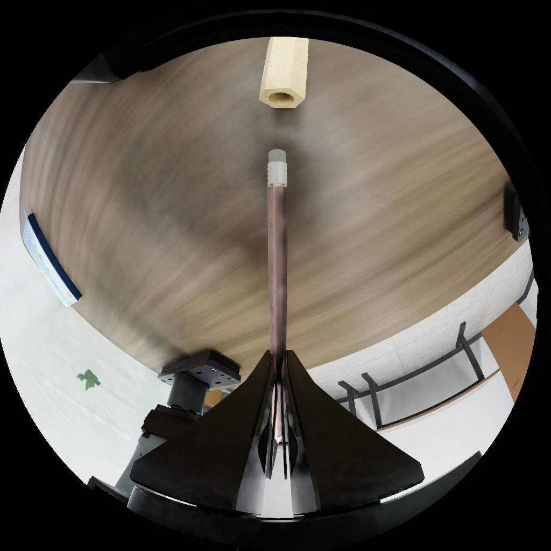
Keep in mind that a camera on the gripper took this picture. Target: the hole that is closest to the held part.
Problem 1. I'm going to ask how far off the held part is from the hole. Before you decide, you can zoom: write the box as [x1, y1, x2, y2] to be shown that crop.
[190, 30, 390, 230]
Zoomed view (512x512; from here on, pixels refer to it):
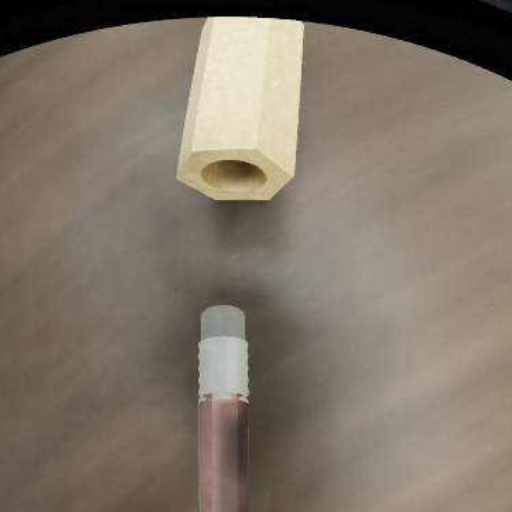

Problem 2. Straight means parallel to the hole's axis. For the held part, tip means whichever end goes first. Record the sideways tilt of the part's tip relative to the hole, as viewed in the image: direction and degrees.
Left, 5°

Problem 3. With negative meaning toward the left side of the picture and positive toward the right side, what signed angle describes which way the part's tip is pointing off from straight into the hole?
-5°

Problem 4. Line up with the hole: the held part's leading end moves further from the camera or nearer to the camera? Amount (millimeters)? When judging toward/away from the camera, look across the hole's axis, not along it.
Further, 0.1 mm

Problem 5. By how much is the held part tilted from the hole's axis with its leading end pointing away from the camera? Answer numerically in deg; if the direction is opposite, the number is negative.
+5

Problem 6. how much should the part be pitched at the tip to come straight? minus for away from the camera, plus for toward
+5°

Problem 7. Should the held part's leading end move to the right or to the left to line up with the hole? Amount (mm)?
Left, 0.6 mm

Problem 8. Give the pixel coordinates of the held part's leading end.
x=222, y=310

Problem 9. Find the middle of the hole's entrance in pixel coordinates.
x=233, y=176

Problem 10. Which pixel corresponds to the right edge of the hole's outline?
x=266, y=180

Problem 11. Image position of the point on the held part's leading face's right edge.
x=244, y=311

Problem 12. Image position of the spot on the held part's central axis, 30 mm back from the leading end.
x=224, y=492

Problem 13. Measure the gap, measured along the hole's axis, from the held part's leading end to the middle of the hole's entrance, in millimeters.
26.9 mm

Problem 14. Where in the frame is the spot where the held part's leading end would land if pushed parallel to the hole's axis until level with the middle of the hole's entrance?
x=237, y=176
